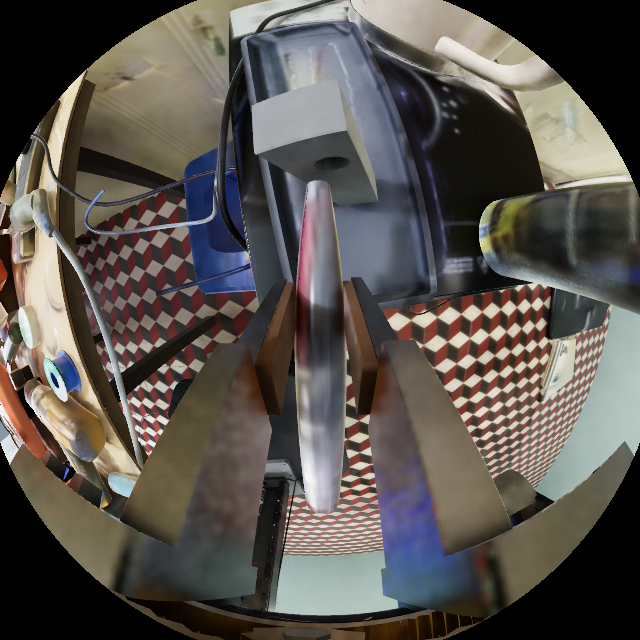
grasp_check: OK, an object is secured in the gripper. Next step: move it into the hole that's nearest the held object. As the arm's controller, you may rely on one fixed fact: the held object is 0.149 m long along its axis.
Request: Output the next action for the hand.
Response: Swing the object's rear end 5 deg right and 5 deg to the far side, pivoting on its leading end. Move the object 5.4 mm right and 6.8 mm to the near side. Then push it straight in.

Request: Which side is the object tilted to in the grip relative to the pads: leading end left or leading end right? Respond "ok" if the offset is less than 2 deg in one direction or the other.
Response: ok

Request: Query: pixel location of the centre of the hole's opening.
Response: (331, 163)

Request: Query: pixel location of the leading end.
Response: (318, 184)

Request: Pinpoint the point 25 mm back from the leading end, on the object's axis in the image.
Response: (319, 252)

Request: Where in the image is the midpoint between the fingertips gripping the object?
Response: (319, 299)

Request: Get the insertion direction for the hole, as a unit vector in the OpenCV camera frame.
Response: [-0.11, -0.95, -0.28]

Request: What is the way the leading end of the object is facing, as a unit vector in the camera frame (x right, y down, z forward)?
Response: [-0.01, -0.98, -0.19]

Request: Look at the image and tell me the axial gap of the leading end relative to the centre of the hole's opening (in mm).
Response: 4.9

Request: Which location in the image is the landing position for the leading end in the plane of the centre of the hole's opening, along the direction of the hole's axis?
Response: (316, 172)

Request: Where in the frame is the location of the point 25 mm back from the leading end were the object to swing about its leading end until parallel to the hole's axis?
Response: (326, 252)

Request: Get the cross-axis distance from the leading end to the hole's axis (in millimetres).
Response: 8.7

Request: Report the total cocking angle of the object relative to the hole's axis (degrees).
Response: 7
